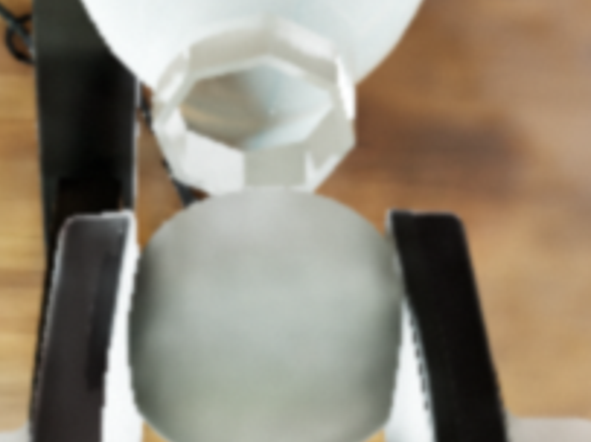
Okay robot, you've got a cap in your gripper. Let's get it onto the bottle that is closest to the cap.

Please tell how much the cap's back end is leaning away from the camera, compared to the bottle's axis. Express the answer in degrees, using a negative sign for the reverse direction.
-13
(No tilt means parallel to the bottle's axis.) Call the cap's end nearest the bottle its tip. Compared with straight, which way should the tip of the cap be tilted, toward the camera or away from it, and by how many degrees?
Toward the camera, 13°
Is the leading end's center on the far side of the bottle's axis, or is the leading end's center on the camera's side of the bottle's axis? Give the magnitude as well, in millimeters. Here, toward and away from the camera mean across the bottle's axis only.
1.7 mm to the far side
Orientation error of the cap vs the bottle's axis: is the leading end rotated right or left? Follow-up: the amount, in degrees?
1° right
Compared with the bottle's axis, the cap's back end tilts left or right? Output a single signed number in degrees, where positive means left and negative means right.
1
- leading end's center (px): x=266, y=302
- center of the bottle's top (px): x=254, y=134
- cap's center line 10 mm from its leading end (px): x=268, y=364
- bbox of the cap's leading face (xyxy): [128, 184, 404, 403]
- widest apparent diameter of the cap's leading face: 276 px
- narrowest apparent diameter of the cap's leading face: 217 px
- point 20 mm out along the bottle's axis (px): x=258, y=260
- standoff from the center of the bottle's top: 24.5 mm
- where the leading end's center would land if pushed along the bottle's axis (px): x=261, y=144
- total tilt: 13°
